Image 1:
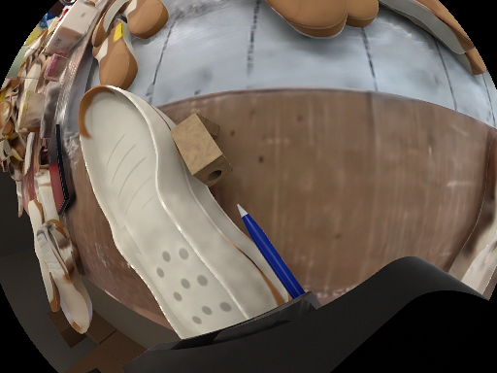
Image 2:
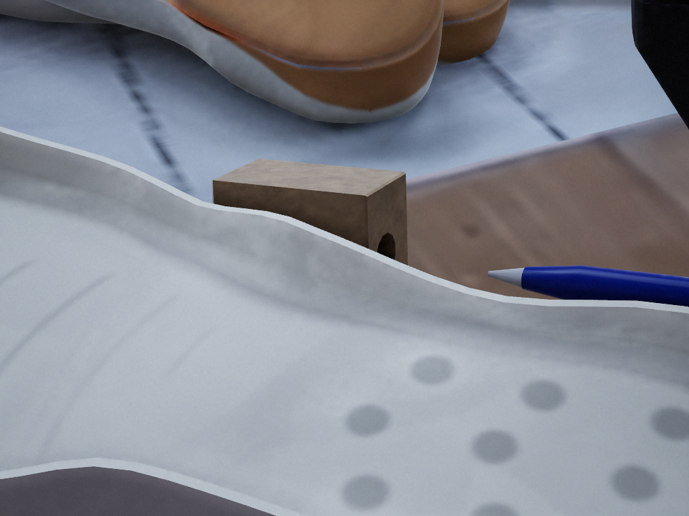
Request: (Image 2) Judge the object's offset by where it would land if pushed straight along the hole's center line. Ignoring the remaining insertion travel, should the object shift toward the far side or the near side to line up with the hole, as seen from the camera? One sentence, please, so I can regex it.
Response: It should shift toward the near side.

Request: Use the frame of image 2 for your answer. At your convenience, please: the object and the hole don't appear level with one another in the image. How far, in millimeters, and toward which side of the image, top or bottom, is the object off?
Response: Toward the bottom, 1.2 mm

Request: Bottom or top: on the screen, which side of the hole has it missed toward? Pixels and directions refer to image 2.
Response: bottom

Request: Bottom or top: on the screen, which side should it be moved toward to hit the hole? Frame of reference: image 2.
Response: top
